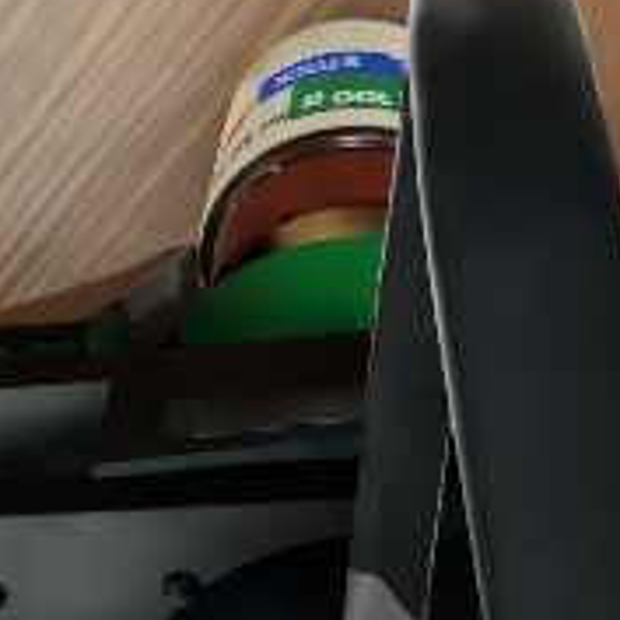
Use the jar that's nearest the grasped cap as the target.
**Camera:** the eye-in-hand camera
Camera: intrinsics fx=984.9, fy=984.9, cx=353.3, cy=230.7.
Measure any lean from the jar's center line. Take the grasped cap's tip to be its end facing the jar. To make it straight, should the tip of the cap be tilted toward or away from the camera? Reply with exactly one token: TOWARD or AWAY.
AWAY
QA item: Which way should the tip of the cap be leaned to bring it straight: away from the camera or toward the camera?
The tip should be leaned 13° away from the camera.
